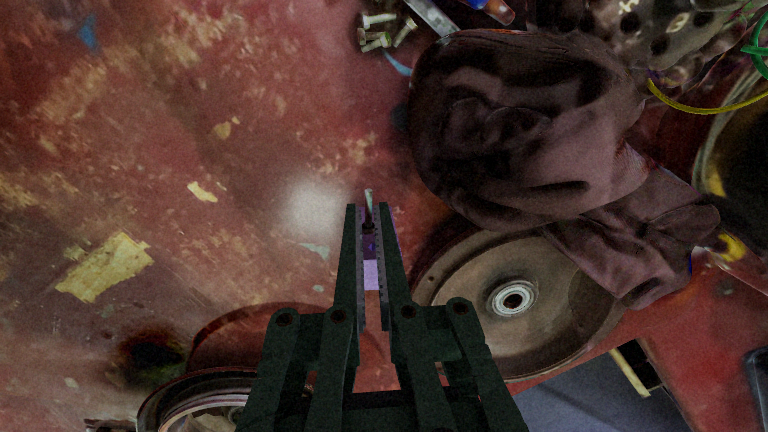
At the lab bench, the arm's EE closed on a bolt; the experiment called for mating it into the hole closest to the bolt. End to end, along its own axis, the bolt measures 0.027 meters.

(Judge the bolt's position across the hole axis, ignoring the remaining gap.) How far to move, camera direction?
5.9 mm away from the camera.
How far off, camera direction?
5.9 mm too close to the camera.
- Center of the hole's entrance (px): [376, 246]
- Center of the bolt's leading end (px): [368, 230]
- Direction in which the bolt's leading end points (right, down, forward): [0.00, 0.84, 0.55]
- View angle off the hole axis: 57 degrees
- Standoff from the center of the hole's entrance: 15.1 mm
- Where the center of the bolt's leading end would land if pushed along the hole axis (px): [368, 252]
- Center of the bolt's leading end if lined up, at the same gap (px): [375, 225]
